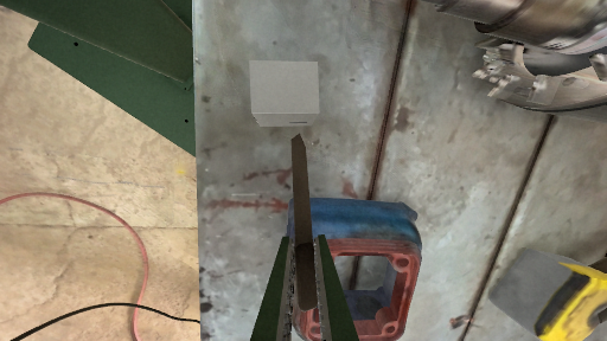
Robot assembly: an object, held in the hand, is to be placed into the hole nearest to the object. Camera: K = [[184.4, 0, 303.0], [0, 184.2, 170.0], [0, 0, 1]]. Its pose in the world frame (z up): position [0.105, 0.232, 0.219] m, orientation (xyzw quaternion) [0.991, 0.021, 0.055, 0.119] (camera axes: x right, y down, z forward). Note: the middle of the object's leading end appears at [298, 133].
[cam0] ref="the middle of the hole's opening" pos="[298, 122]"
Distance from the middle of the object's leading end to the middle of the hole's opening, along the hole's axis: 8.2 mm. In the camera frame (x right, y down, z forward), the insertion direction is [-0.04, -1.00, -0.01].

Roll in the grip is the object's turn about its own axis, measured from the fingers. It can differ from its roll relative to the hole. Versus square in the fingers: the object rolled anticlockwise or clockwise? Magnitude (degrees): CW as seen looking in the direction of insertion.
Unclear from this view: probably between 48.0° clockwise and 11.0° clockwise. A closer look or another angle would help.

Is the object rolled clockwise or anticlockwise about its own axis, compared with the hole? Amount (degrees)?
Unclear from this view: probably between 21.0° clockwise and 16.0° anticlockwise. I'd look again from closer, or from another side.

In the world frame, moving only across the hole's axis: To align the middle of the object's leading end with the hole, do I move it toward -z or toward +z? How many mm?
Can't tell exactly from this view: somewhere between 7.0 mm -z and 7.0 mm +z. A closer look or another angle would help.

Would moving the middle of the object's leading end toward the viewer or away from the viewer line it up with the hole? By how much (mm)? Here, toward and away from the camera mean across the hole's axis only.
Can't tell exactly from this view: probably between 6.0 mm toward and 8.0 mm away. A closer look or another angle would help.

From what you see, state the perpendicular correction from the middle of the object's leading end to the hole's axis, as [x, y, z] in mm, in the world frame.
[0.9, -0.8, -3.5]

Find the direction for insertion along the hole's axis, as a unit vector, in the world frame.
[-0.07, 0.97, -0.23]

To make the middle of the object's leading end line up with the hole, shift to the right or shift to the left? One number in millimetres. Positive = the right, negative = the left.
0.5

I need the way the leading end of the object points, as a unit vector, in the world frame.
[-0.09, 0.97, -0.22]

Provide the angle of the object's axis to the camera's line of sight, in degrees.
79.8°

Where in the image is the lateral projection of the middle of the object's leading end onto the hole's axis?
[298, 134]

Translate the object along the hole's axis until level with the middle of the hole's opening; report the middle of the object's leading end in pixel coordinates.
[297, 121]
